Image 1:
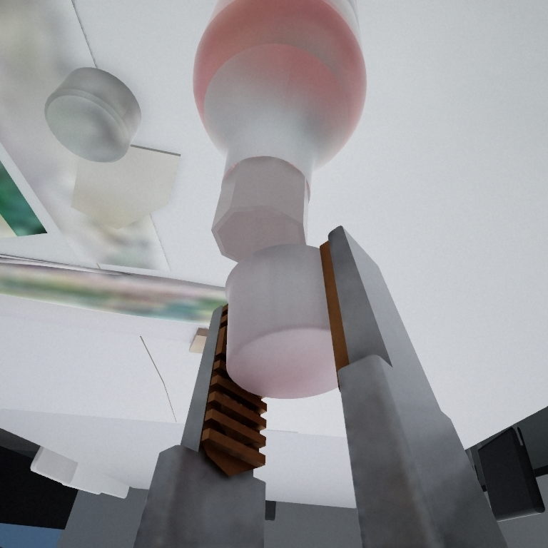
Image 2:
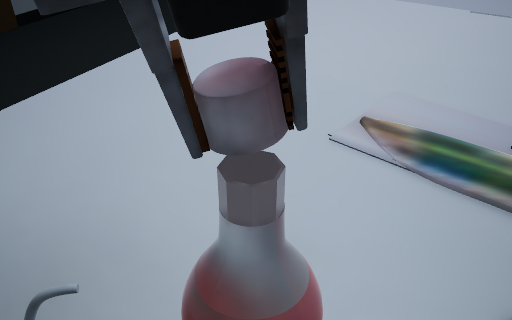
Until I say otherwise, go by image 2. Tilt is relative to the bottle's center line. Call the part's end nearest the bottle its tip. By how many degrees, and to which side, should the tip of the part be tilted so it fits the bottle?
11° to the left

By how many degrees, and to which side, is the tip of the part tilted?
11° to the right

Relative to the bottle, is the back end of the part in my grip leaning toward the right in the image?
No

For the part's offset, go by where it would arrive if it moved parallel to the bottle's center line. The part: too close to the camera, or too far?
Too far

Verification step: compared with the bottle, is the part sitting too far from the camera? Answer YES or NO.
YES

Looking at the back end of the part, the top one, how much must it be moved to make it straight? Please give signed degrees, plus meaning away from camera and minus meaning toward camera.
+2°

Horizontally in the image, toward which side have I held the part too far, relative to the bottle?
The left.

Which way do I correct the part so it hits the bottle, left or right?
right
